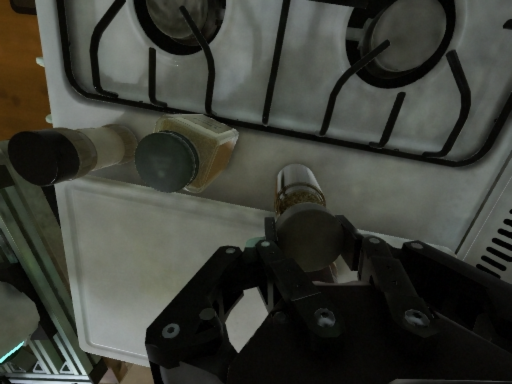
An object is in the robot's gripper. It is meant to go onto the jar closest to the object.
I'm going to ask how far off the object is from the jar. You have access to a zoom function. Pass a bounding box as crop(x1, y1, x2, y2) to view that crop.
crop(230, 190, 360, 320)
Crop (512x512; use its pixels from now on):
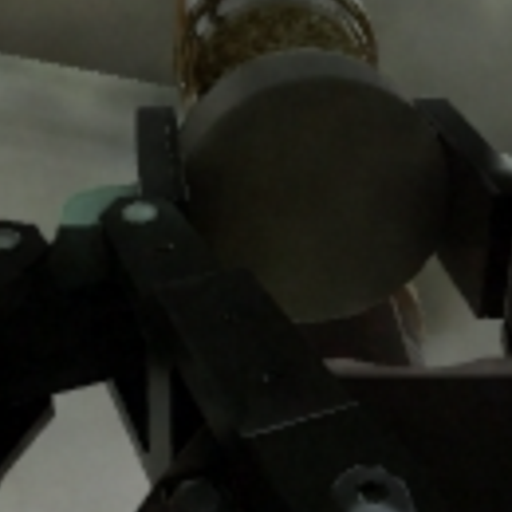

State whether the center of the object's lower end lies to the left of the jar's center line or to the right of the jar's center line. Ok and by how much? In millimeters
Right, 1 mm

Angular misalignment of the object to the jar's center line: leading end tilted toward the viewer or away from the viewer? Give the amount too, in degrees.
Away, 2°

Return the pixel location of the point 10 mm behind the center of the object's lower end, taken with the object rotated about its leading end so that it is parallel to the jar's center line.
(303, 198)

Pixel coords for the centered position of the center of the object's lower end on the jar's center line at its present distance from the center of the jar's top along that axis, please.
(288, 148)

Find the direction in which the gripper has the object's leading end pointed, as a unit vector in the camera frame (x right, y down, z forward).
[0.01, -0.28, 0.96]

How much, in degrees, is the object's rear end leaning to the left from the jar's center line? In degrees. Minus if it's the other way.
-7

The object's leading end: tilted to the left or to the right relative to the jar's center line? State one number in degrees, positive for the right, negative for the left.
-7

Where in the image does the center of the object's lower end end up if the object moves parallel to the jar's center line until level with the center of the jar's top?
(286, 107)

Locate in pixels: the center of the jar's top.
(278, 89)

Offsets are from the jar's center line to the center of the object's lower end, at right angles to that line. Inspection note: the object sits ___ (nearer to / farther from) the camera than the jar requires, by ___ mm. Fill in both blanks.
Farther from, 4 mm

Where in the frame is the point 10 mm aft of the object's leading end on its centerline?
(310, 195)

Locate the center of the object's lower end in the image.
(298, 168)
